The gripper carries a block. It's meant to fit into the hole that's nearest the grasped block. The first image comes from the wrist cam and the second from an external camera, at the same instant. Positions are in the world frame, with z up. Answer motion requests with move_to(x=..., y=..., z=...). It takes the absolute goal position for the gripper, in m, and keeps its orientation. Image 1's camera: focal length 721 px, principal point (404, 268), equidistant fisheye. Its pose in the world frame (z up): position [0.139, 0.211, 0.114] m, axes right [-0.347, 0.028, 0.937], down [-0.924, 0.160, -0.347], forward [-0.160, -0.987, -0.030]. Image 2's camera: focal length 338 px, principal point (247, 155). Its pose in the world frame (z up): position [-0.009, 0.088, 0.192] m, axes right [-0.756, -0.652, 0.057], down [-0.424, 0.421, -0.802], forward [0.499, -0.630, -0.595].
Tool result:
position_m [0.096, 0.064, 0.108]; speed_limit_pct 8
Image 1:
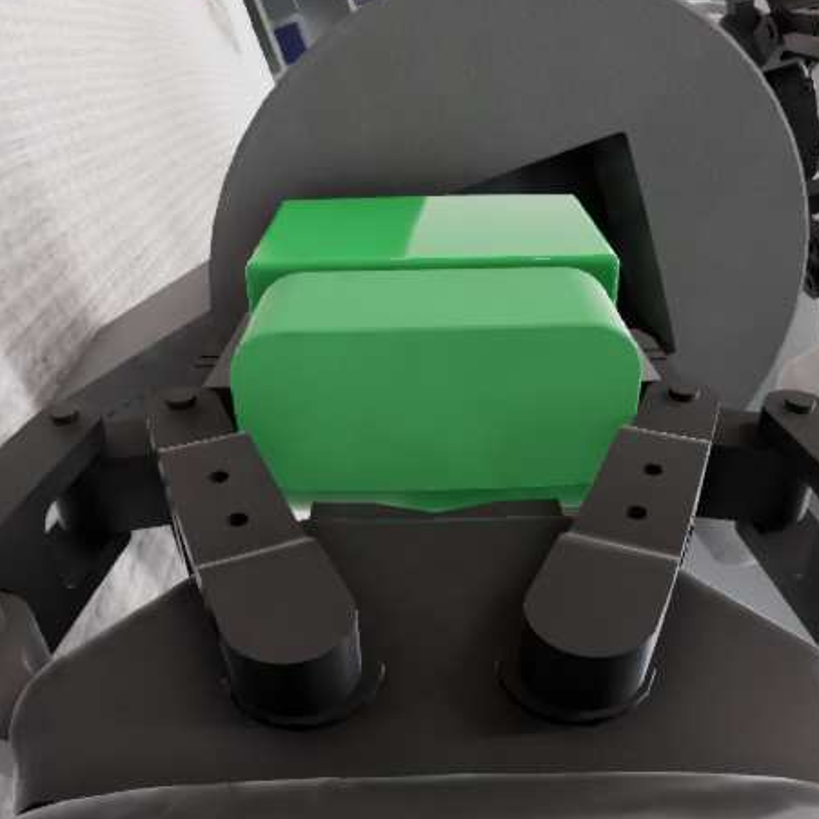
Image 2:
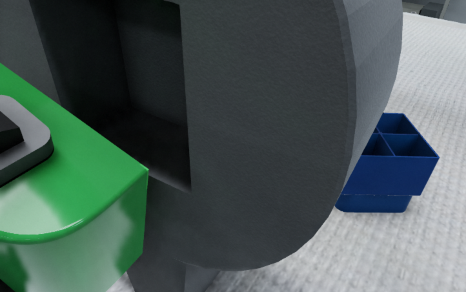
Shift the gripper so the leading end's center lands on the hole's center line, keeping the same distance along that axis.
move_to(x=0.088, y=0.063, z=0.136)
